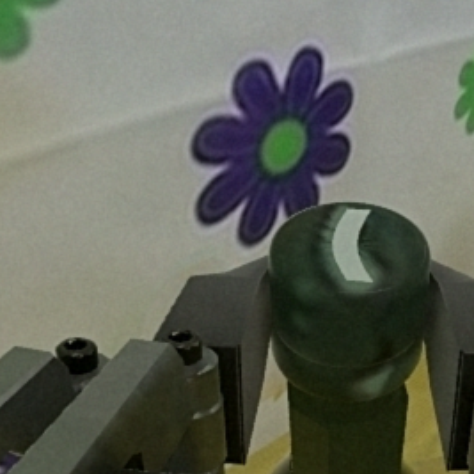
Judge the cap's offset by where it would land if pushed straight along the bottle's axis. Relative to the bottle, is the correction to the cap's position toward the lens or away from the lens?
Toward the lens
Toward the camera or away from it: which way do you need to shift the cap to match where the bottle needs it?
Toward
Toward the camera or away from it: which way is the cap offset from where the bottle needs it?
Away
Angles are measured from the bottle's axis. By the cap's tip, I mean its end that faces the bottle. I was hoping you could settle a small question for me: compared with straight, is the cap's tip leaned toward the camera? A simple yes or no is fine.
No
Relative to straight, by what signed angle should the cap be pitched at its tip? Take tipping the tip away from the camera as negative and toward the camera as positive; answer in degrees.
+5°
